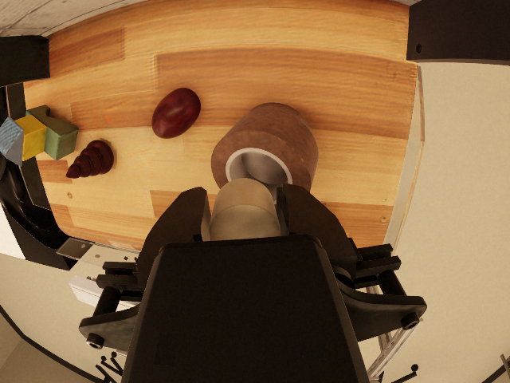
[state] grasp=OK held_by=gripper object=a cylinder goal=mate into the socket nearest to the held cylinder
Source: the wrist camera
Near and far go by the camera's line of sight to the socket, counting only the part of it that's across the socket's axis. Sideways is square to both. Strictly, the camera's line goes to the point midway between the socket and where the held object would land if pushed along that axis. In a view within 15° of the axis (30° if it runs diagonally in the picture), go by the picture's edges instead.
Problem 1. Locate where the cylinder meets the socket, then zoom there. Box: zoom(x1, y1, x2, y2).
zoom(180, 100, 360, 280)
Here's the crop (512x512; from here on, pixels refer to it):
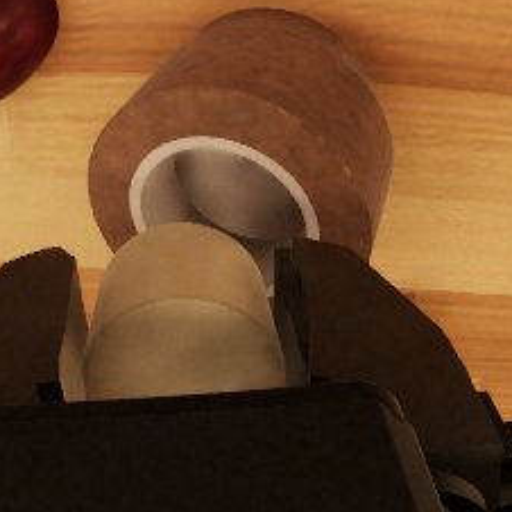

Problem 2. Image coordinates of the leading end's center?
(181, 299)

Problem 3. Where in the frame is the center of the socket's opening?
(221, 224)

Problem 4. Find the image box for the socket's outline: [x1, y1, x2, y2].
[140, 148, 307, 291]

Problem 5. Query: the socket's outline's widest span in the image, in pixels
176 px

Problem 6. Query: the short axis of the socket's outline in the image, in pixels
130 px

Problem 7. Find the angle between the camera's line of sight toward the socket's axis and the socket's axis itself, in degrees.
42°

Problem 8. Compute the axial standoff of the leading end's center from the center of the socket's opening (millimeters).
21.3 mm

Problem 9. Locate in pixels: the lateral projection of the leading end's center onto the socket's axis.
(180, 296)

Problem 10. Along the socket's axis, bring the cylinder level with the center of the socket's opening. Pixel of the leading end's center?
(221, 226)

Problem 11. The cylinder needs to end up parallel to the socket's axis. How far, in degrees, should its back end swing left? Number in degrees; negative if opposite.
+12

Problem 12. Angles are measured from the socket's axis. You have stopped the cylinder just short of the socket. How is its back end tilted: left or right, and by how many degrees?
Right, 12°

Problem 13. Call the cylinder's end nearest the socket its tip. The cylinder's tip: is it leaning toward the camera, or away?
away

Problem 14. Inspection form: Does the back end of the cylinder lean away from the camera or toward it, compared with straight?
The back end leans 27° toward the camera.
